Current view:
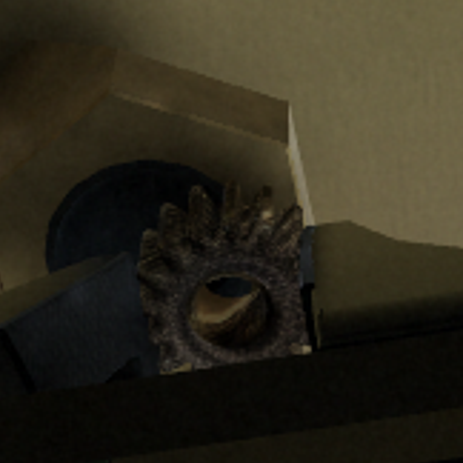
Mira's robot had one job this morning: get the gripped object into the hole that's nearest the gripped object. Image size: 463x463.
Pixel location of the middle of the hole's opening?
(151, 255)
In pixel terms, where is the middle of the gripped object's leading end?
(232, 266)
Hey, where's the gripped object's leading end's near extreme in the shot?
(240, 179)
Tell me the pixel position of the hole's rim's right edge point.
(247, 262)
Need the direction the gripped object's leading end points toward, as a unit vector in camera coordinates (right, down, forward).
[-0.04, -0.38, 0.92]
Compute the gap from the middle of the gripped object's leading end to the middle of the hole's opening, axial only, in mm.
3.4 mm
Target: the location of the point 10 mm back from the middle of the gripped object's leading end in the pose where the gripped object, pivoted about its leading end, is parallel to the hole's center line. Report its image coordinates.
(230, 312)
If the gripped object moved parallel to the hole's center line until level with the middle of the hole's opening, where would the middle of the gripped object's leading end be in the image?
(232, 251)
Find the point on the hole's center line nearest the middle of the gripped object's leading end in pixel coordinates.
(149, 270)
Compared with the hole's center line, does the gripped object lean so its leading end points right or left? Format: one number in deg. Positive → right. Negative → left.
+0.6
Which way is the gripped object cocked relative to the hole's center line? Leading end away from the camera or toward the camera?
away
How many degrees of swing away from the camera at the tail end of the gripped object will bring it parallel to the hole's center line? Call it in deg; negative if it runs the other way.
+4.0
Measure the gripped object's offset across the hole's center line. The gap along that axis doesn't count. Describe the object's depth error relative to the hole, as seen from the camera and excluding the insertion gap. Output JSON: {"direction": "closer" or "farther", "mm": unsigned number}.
{"direction": "closer", "mm": 1.3}
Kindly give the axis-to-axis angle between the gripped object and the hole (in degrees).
4.1 deg
